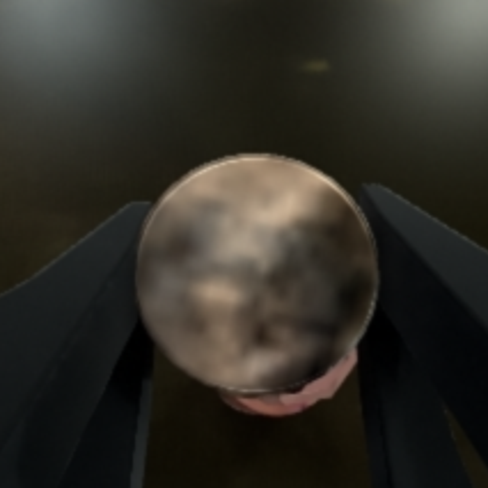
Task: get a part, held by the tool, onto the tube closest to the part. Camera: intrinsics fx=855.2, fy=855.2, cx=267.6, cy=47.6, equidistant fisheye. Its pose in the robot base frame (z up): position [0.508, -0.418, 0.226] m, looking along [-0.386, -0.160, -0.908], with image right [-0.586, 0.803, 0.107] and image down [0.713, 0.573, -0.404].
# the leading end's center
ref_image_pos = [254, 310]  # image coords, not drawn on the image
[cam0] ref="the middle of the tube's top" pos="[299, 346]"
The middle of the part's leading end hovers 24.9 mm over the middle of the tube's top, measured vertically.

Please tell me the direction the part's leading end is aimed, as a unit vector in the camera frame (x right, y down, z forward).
[-0.02, 0.41, 0.91]
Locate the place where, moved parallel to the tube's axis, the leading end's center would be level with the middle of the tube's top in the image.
[241, 325]
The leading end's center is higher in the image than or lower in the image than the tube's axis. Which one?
Higher
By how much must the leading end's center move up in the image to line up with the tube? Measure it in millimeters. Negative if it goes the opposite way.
-4
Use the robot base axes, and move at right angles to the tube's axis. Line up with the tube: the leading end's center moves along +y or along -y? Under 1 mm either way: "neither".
+y
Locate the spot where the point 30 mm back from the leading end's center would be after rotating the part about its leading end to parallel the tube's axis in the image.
[279, 280]
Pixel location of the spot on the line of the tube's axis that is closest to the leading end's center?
[324, 334]
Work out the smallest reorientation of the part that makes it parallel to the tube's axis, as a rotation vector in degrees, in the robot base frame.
[-4, -3, 0]
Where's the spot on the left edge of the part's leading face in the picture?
[164, 308]
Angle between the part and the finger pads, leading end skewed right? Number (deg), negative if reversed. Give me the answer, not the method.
0.9
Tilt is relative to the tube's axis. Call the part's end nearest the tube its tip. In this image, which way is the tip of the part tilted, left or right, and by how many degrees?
Right, 5.0 degrees
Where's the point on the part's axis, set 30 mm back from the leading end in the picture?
[255, 278]
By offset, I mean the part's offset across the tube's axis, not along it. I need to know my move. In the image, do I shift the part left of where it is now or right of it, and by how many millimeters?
Right of it, 10 mm
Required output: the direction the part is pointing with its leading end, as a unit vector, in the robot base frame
[-0.05, 0.07, -1.00]
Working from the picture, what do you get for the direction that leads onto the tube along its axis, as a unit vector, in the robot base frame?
[0.00, 0.00, -1.00]
